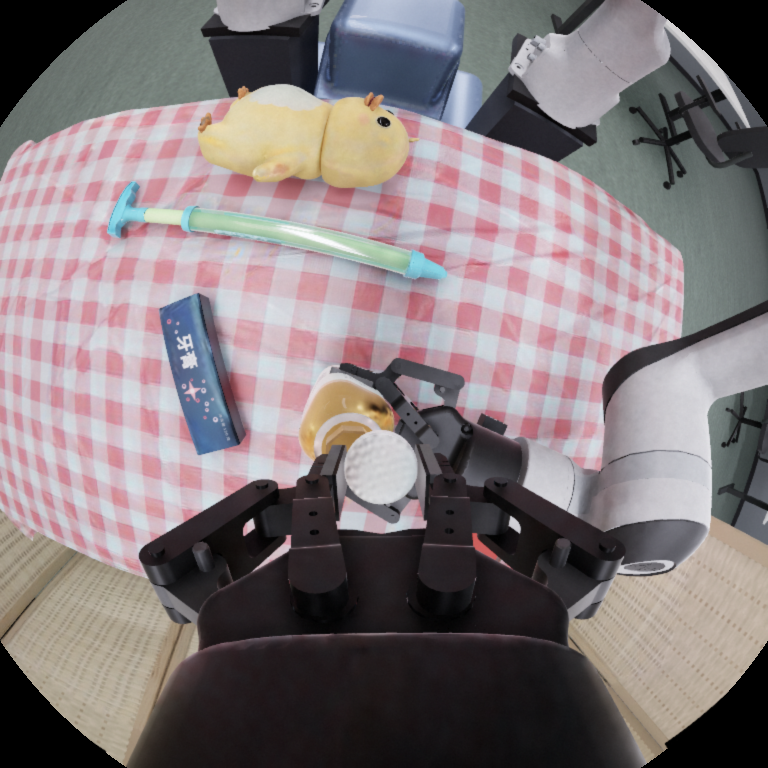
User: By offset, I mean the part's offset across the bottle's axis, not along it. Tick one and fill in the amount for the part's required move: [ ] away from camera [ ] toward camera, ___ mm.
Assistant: Toward camera, 4 mm
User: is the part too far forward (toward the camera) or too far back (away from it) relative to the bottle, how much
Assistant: too far back, 4 mm
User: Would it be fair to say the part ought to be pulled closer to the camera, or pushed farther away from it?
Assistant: pulled
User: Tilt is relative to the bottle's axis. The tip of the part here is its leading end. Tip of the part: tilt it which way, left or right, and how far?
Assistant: 5.2° to the left
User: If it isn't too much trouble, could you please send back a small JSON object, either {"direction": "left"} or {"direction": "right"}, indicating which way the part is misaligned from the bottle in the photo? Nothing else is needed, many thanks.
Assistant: {"direction": "right"}
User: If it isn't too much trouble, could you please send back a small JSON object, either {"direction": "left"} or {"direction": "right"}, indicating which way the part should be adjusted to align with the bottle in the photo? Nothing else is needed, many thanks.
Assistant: {"direction": "left"}
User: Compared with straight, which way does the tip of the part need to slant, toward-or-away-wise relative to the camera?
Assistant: Toward the camera
